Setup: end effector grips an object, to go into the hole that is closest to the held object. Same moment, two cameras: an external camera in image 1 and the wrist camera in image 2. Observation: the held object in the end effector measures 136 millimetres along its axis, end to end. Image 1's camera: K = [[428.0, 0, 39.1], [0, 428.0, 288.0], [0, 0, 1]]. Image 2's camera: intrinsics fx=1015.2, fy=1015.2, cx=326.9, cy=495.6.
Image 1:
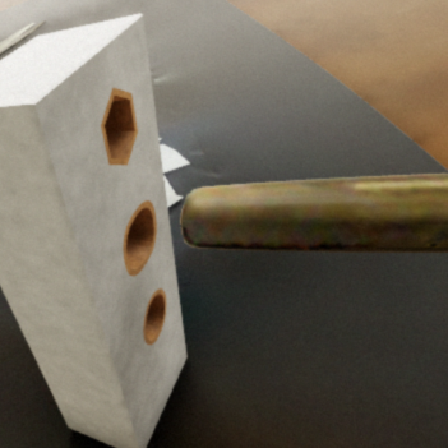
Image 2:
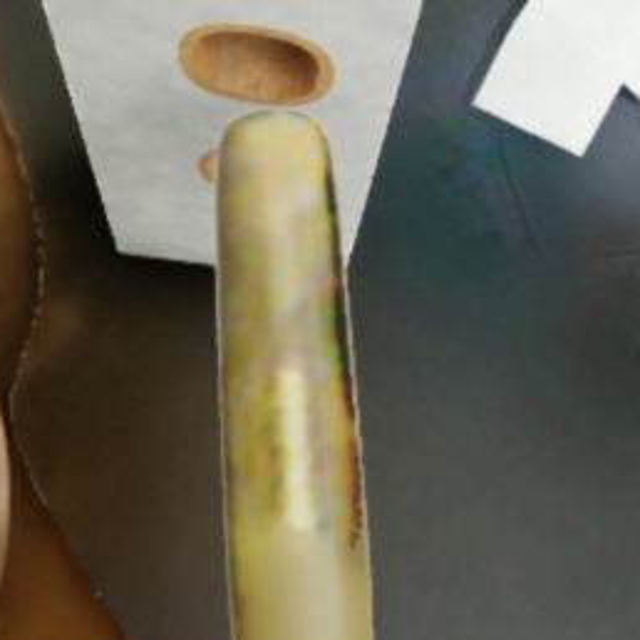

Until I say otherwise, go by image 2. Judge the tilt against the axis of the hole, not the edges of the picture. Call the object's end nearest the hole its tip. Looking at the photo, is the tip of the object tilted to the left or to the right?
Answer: To the left.
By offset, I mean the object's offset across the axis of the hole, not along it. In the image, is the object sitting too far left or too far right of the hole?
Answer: Right
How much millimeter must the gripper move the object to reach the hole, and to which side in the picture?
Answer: 2 mm to the left
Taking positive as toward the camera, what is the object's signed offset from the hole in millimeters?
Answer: +4 mm
